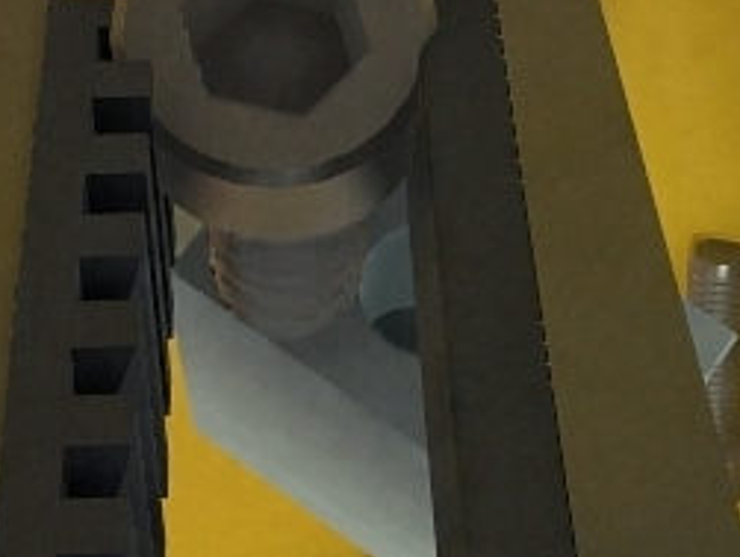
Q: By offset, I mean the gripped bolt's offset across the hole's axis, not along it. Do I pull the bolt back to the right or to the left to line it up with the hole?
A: right
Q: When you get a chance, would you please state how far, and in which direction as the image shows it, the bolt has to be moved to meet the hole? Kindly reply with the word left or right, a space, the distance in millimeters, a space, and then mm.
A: right 7.6 mm
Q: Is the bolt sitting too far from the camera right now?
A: No
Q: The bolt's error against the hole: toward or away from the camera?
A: Toward
